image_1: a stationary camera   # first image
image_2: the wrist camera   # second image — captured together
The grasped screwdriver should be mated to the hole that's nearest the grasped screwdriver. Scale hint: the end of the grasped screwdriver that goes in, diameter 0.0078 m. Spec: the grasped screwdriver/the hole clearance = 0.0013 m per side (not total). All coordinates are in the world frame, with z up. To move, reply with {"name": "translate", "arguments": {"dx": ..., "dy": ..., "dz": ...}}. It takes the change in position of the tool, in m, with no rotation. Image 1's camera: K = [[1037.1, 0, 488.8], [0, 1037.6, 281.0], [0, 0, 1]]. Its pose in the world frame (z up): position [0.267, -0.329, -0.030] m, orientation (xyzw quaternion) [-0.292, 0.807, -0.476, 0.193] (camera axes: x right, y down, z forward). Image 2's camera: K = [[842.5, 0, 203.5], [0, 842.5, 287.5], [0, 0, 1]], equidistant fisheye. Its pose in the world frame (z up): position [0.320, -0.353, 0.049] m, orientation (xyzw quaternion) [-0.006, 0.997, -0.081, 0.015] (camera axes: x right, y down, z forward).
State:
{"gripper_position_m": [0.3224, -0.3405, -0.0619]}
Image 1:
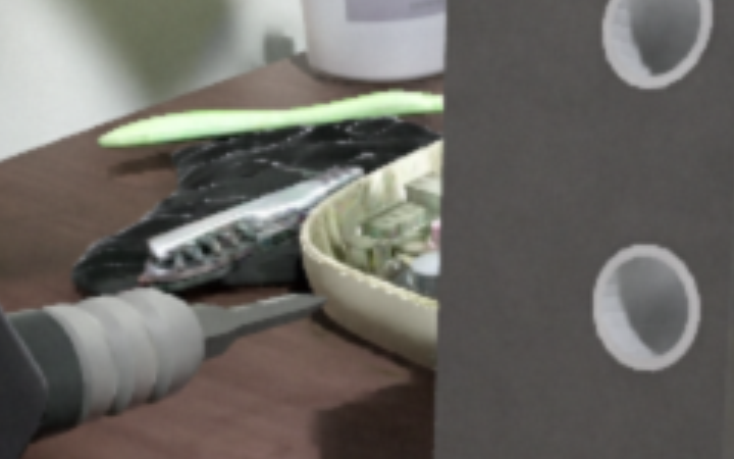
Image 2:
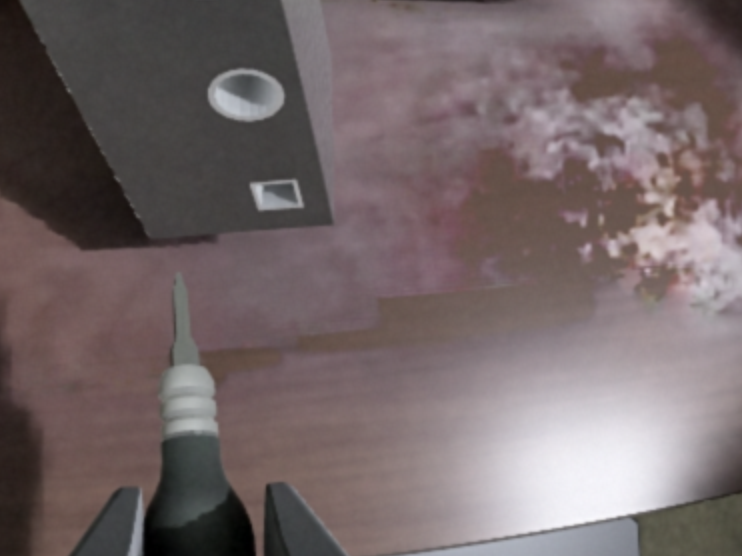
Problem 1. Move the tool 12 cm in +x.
{"name": "translate", "arguments": {"dx": 0.1200, "dy": 0.0000, "dz": 0.0000}}
